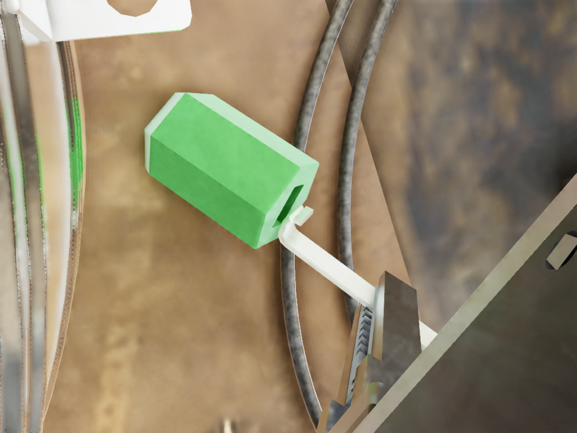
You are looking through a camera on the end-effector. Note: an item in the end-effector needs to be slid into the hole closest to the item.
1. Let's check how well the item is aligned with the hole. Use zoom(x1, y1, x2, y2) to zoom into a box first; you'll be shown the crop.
zoom(230, 110, 430, 310)
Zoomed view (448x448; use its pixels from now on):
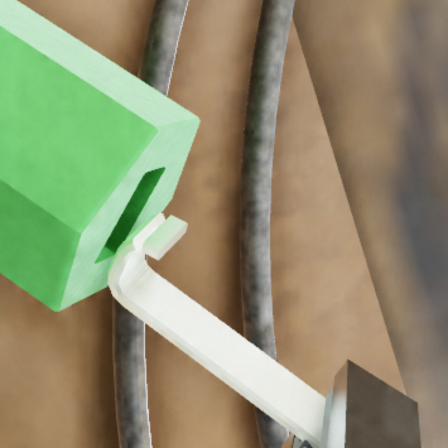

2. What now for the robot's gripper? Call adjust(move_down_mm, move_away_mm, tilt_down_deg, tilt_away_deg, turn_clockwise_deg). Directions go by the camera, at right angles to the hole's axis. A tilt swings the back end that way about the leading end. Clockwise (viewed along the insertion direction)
adjust(-4.1, -4.8, -2, -3, 27)
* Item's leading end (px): (126, 245)
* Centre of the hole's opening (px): (130, 214)
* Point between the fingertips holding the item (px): (348, 427)
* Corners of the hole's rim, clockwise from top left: (144, 172), (167, 165), (117, 253), (93, 264)
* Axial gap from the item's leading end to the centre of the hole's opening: 0.09 cm
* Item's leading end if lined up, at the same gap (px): (135, 218)
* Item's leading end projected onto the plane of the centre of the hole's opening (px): (121, 241)
